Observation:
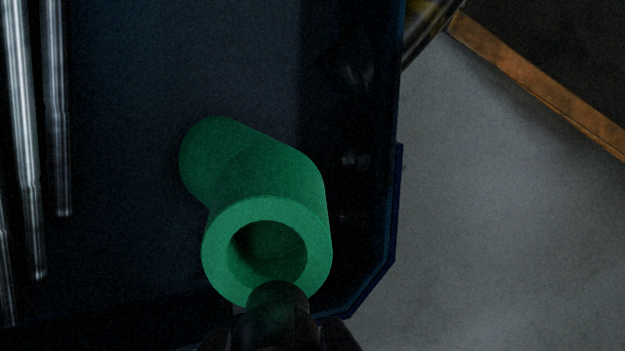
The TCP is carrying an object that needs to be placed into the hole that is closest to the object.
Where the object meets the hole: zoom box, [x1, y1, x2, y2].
[130, 111, 370, 351]
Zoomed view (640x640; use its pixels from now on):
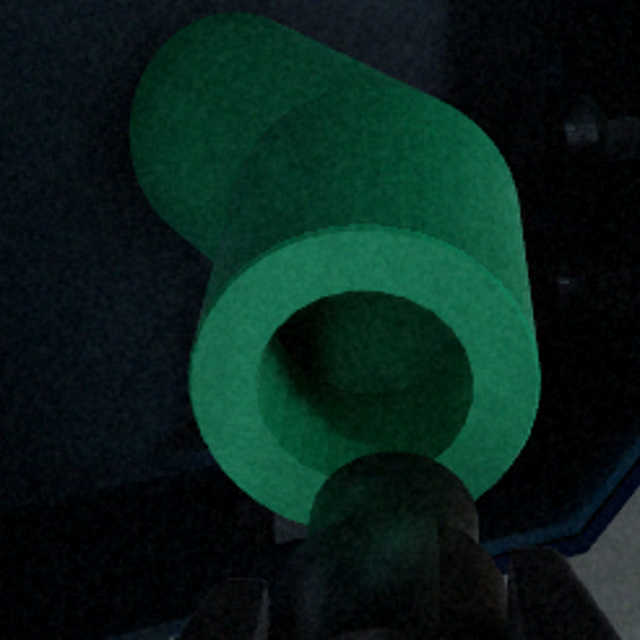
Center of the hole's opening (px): [364, 388]
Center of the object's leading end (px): [393, 520]
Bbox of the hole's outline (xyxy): [255, 290, 473, 481]
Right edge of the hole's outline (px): [473, 392]
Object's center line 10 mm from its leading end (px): [391, 599]
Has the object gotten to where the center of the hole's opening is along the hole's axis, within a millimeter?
No
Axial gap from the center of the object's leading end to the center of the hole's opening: 15.4 mm
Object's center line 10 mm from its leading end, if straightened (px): [391, 601]
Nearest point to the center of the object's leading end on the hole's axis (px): [358, 491]
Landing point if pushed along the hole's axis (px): [396, 414]
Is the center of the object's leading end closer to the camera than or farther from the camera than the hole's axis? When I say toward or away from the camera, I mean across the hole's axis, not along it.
Farther
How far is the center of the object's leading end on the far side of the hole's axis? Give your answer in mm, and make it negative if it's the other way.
2.4
